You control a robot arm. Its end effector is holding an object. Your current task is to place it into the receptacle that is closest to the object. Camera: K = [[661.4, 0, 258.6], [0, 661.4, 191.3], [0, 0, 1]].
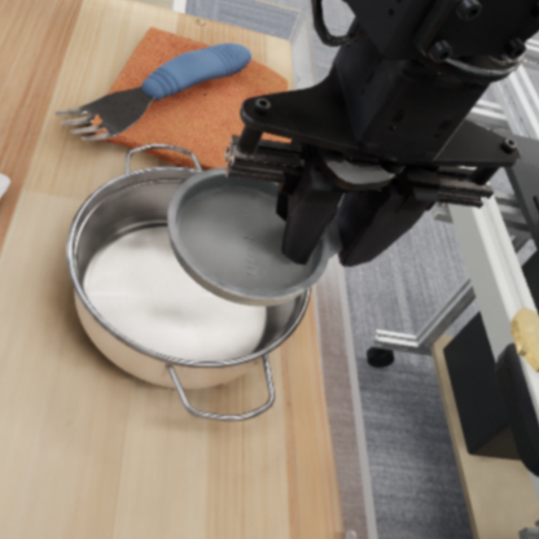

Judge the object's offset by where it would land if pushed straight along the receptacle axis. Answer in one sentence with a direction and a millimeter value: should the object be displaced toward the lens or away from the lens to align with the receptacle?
It should be displaced 6.3 mm toward the lens.
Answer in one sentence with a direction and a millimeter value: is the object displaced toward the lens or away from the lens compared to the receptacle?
It is displaced 6.3 mm away from the lens.
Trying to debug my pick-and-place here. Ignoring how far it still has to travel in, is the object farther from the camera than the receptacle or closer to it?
Farther
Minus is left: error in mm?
16.3 mm
